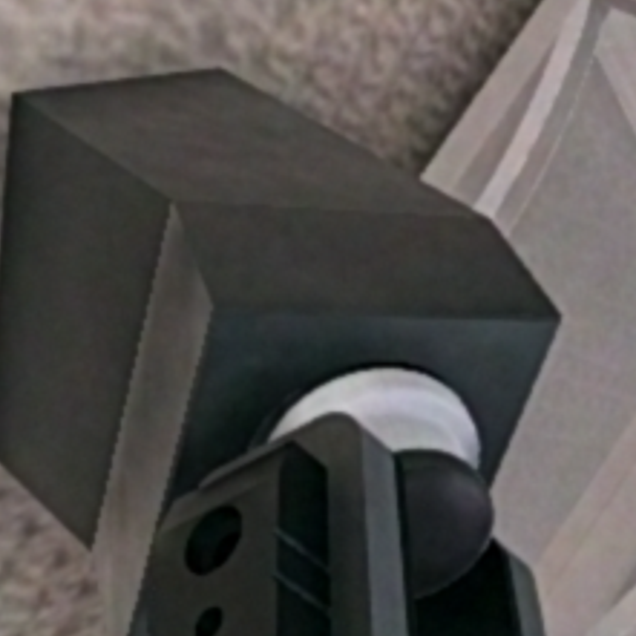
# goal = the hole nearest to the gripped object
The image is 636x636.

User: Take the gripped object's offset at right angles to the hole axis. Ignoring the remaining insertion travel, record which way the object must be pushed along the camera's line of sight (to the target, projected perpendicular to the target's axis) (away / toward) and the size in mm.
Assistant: Away, 4.3 mm
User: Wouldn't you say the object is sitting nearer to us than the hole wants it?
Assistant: Yes
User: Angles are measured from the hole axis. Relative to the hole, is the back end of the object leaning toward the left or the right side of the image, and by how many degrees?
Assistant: Toward the left side, 2 degrees
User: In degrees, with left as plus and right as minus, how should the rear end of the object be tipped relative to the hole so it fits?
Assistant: -2°
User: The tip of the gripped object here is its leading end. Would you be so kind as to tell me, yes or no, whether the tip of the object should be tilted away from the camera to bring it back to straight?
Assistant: No
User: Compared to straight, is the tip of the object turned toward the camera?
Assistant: No
